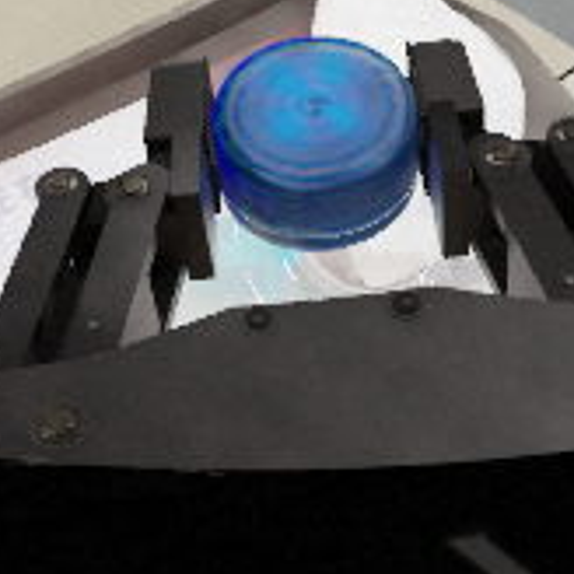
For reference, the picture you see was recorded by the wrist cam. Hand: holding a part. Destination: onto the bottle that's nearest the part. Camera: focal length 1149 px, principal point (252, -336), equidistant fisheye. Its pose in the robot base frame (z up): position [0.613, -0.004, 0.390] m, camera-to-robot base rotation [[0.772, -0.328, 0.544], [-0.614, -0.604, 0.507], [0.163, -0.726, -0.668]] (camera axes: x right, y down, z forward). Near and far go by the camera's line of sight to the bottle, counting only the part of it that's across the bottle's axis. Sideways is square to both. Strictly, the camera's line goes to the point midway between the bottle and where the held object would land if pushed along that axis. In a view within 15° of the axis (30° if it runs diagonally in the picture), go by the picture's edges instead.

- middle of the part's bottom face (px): (318, 172)
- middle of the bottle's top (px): (396, 192)
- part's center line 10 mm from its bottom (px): (315, 134)
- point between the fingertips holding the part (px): (310, 82)
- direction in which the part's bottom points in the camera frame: [0.08, 0.88, 0.47]
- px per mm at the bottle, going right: 5.7
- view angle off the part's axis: 37 degrees
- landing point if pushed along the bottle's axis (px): (301, 201)
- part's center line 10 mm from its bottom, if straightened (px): (332, 148)
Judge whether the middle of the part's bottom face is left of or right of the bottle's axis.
left
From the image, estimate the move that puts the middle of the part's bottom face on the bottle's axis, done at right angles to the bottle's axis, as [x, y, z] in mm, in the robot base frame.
[14.5, -8.7, 0.0]
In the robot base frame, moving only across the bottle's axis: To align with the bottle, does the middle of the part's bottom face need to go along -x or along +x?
+x
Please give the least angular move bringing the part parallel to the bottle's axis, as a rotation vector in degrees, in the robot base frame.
[20, 2, 0]
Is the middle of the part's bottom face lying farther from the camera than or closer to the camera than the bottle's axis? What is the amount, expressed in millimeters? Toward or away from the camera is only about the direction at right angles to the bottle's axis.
11.1 mm closer
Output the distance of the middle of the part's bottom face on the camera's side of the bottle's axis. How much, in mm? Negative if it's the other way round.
11.1
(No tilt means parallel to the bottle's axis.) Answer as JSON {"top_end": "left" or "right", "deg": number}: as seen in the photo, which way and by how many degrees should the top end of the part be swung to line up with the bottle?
{"top_end": "right", "deg": 20}
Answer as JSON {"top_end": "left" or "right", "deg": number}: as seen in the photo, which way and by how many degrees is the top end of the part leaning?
{"top_end": "left", "deg": 20}
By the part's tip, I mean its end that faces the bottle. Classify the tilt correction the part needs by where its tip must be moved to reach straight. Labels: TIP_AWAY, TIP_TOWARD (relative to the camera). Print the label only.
TIP_AWAY
